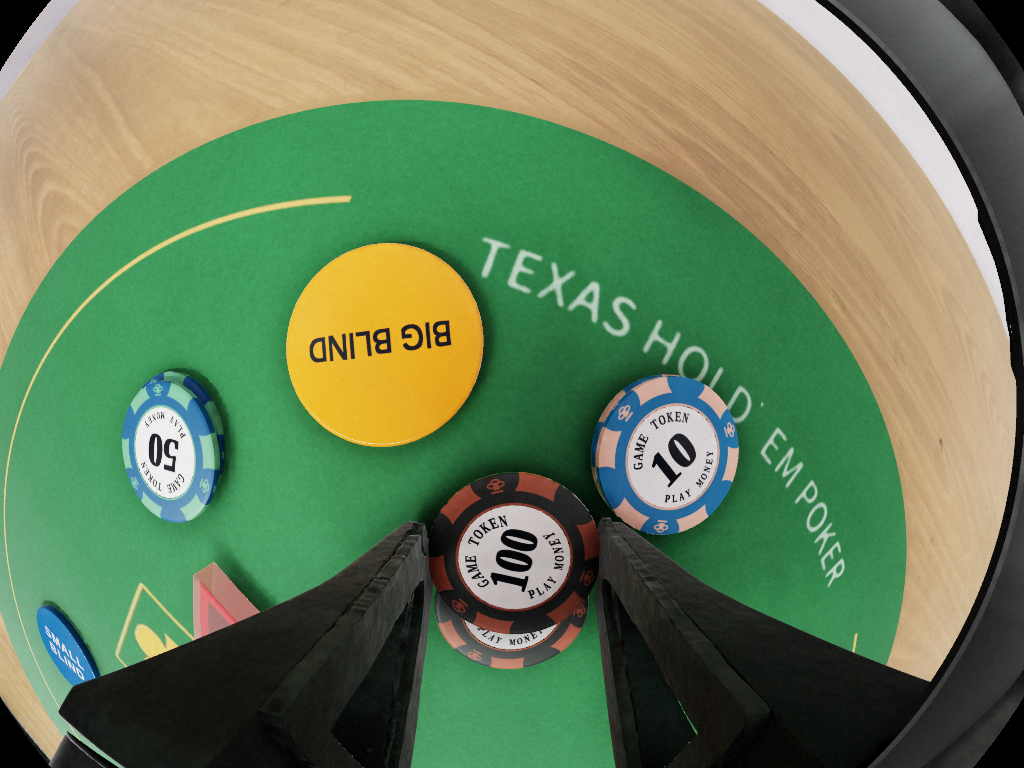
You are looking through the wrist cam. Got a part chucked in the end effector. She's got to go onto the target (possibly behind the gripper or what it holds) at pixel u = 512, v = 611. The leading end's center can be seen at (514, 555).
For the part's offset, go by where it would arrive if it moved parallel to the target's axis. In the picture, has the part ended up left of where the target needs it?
No
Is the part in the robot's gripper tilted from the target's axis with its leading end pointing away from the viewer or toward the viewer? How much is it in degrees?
away, 6°
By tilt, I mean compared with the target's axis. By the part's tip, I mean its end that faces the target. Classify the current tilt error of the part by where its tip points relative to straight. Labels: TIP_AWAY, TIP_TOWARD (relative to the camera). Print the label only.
TIP_AWAY
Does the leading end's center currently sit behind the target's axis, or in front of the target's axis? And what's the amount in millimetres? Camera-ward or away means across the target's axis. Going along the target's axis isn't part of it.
in front, 17.3 mm
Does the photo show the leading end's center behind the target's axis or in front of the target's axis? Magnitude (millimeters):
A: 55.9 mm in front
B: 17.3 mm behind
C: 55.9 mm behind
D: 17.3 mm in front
D
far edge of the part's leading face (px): (527, 628)
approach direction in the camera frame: [-0.07, 0.02, 1.00]
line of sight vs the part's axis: 17°
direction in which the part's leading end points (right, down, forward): [0.00, 0.11, 0.99]
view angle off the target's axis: 30°
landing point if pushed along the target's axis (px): (513, 549)
